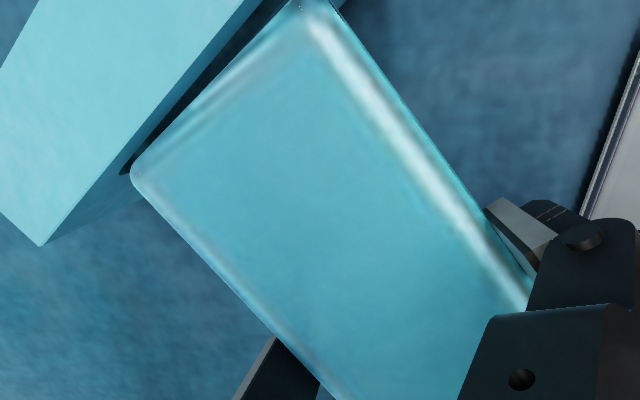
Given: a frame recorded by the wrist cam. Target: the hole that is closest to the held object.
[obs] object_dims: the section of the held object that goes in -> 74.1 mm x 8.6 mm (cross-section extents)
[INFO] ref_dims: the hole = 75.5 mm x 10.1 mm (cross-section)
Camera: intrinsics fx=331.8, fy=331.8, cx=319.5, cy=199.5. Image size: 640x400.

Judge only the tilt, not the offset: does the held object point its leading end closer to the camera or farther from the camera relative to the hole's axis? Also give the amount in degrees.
Closer, 2.3°

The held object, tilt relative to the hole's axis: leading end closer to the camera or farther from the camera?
Closer

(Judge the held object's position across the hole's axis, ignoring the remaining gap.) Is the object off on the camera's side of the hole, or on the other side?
the camera's side

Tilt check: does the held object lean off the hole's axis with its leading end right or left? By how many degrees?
Right, 0.8°
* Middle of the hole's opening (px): (200, 85)
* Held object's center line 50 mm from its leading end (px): (328, 226)
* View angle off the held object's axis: 74.4°
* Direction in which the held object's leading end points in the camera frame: [-0.65, -0.74, -0.18]
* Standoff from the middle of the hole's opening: 2.0 mm
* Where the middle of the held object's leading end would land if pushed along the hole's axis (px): (199, 82)
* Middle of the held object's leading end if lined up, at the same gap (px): (206, 91)
